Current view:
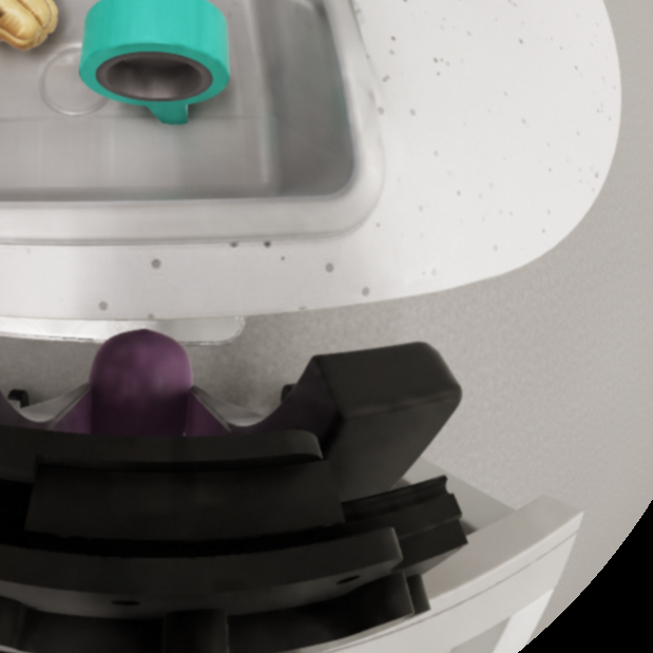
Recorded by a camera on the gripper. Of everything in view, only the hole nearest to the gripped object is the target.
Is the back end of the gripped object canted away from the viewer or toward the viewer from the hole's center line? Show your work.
If it were straight, the gripped object would be seen about 98° from end-on
It's seen about 96° from end-on
Its back end leans 98 - 96 = 2° toward the viewer, so its leading end points away from the viewer
So: toward
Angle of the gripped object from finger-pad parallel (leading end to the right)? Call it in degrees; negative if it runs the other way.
3
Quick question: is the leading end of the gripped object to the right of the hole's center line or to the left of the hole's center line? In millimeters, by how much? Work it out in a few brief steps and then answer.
Leading end at (145, 328), hole at (154, 79)
Gap along the axis ≈ 96.4 mm
Pushed straight in, it lands at (158, 77)
Its miss has a component of 4.5 px to the right
Scale that way ≈ 2.49 px/mm
Offset = 4.5 / 2.49 = 1.8 mm
So: right, 1.8 mm
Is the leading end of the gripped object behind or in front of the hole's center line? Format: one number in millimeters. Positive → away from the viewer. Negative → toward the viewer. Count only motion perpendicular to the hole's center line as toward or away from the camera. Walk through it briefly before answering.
Leading end at (145, 328), hole at (154, 79)
Gap along the axis ≈ 96.4 mm
Pushed straight in, it lands at (158, 77)
Its miss has a component of 2.2 px toward the viewer
Scale that way ≈ 1.05 px/mm
Offset = 2.2 / 1.05 = 2.1 mm
So: -2.1
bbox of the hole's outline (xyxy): [105, 56, 202, 98]
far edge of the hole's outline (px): (153, 98)
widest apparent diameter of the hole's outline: 97 px
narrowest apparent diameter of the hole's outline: 41 px
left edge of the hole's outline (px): (105, 77)
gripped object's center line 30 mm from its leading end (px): (138, 407)
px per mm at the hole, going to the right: 2.5
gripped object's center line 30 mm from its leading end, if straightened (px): (139, 406)
